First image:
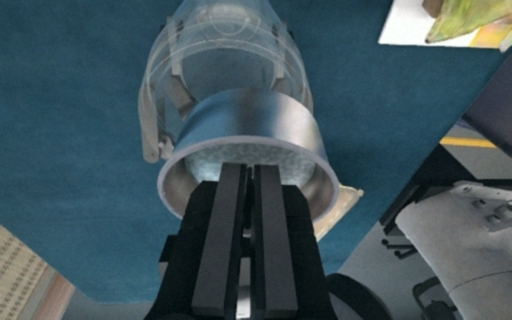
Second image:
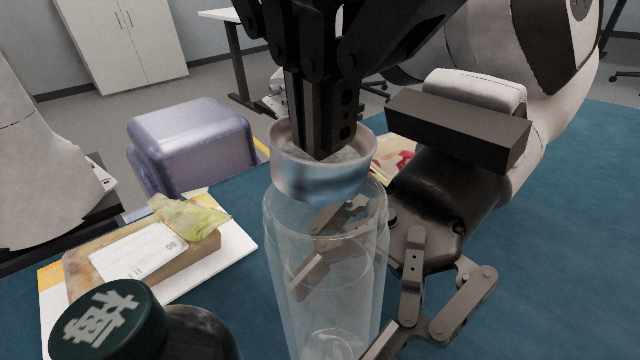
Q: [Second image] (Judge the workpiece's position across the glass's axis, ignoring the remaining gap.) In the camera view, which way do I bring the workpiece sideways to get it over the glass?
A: To the right

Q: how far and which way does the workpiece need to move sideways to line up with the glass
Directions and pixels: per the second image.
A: 2.3 mm right

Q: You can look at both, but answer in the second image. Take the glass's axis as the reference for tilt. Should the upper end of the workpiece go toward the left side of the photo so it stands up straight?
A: Yes

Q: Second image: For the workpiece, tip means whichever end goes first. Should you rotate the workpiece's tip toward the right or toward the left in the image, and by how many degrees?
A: Toward the right, 8°

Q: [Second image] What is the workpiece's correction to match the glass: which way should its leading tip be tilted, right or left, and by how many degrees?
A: Right, 8 degrees

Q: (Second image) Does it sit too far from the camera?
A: Yes.
